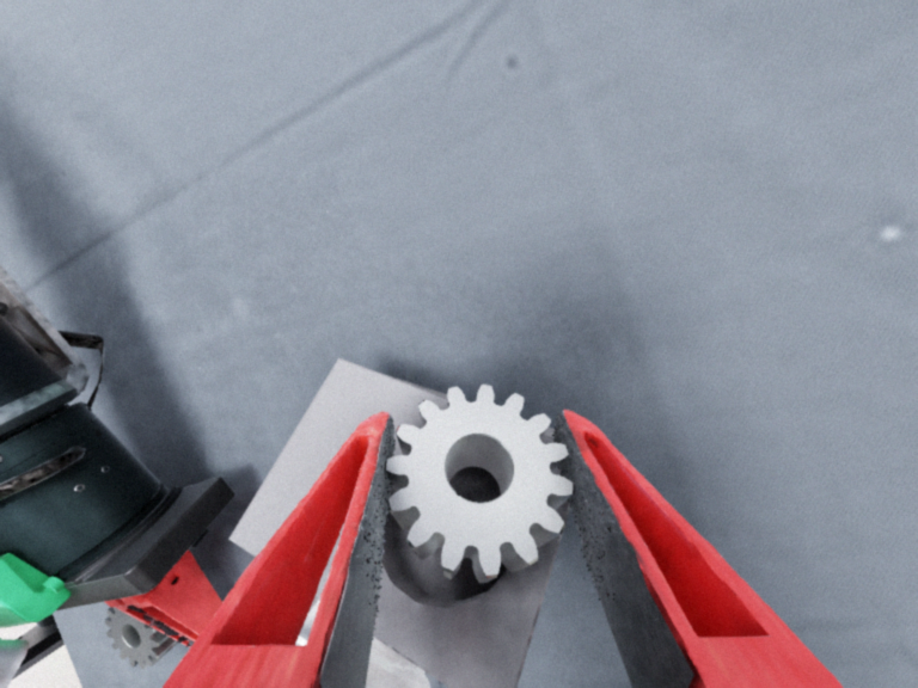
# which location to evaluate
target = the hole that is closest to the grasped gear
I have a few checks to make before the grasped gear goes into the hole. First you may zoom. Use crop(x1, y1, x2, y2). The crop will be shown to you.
crop(250, 288, 650, 688)
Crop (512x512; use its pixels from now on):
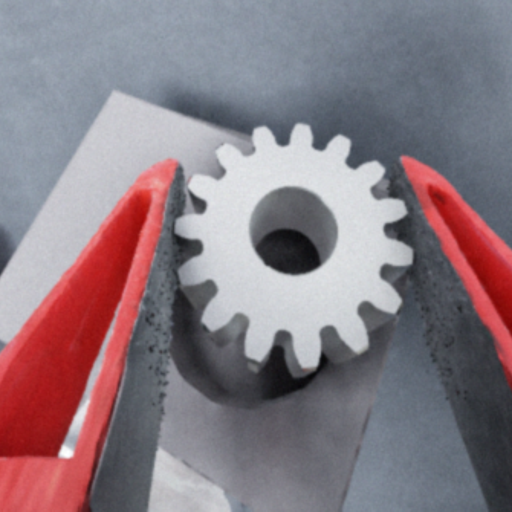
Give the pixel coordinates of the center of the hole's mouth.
x=248, y=295
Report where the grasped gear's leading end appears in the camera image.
x=286, y=263
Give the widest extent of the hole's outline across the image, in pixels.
208 px
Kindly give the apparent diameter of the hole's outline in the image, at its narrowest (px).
183 px
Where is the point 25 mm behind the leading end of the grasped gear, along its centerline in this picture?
x=293, y=229
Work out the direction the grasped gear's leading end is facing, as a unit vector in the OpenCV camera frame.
[-0.02, 0.57, 0.82]
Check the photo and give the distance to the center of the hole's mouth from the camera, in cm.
12.1 cm
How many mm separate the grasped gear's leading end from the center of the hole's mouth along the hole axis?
Can't tell exactly when looking along the axis: roughly 0 to 13 mm. A look from the side would help.
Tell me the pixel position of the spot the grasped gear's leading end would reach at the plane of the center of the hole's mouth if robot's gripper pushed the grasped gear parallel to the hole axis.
x=290, y=266
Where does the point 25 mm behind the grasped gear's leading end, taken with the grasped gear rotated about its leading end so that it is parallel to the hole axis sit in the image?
x=264, y=247
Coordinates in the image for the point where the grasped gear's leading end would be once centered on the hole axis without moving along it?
x=240, y=294
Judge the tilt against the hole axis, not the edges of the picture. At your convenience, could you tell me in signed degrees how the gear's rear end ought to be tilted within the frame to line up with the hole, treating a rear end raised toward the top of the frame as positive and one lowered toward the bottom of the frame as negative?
-7°
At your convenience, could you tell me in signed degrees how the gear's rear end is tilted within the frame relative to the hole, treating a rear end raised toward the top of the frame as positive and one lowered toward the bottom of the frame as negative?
+7°
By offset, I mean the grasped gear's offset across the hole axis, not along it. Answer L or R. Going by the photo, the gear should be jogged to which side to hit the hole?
L
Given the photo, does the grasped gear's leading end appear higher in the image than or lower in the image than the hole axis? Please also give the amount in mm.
Higher, 6.0 mm
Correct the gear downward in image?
Yes
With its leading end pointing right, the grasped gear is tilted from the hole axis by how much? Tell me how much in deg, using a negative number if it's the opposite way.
-12
